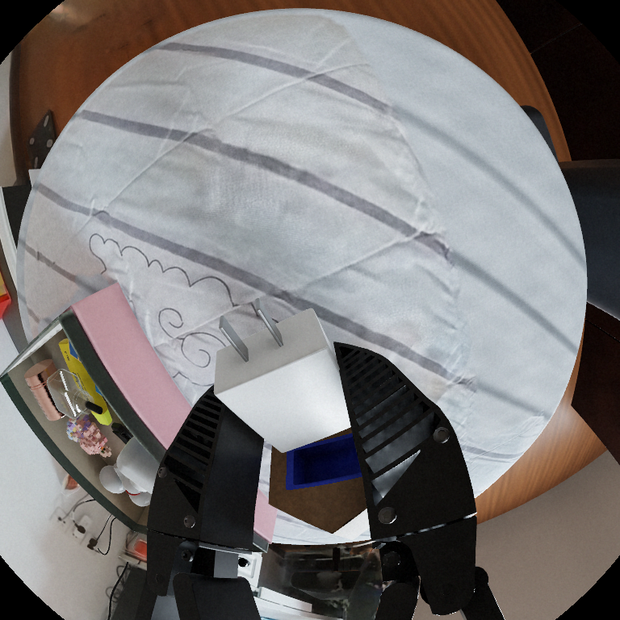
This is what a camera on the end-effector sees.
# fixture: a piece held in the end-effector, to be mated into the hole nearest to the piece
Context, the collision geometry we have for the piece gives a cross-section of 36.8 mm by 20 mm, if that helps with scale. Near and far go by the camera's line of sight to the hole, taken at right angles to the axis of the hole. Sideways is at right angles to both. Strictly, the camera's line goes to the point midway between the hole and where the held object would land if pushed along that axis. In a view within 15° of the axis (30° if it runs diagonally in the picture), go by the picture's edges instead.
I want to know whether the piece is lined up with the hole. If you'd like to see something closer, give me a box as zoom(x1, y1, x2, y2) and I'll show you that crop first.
zoom(160, 260, 410, 510)
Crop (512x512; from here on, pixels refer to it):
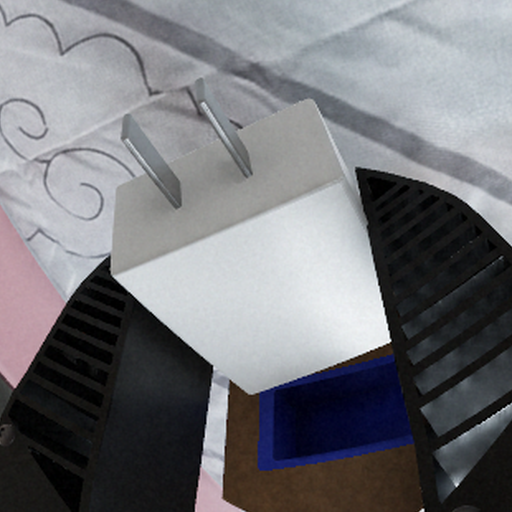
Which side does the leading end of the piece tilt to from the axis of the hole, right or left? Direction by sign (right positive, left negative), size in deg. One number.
0
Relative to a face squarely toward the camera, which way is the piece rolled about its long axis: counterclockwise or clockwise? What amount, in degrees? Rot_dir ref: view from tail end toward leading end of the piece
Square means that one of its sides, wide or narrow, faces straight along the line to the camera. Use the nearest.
Clockwise, 18°
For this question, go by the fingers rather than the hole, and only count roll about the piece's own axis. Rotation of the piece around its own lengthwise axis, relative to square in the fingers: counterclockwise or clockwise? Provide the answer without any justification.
Counterclockwise
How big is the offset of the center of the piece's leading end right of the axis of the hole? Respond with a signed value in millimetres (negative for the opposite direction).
+9.4
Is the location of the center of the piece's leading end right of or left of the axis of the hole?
Right
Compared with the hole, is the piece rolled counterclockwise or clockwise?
Counterclockwise
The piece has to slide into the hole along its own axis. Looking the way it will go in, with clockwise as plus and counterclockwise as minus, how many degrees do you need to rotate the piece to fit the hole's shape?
+10°
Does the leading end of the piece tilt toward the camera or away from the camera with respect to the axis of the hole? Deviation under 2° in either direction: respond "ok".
Away
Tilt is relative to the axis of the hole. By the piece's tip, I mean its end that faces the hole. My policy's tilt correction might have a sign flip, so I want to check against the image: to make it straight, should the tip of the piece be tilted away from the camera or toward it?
The tip should be tilted toward the camera.
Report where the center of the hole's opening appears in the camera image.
x=342, y=411
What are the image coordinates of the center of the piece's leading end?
x=322, y=327
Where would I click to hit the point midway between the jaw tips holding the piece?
x=279, y=236
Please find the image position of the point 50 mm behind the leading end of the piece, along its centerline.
x=203, y=168
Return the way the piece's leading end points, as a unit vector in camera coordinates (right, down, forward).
[0.36, 0.73, 0.58]
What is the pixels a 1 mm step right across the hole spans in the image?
4.0
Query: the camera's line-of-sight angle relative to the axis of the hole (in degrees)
31°
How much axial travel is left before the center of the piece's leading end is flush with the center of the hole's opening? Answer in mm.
32.2 mm
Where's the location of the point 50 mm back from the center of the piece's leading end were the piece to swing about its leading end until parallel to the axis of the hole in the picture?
x=192, y=157
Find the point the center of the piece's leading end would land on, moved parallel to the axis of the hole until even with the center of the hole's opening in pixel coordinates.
x=372, y=388
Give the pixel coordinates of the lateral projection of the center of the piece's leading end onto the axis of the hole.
x=285, y=354
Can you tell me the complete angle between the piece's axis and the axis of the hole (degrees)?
5°
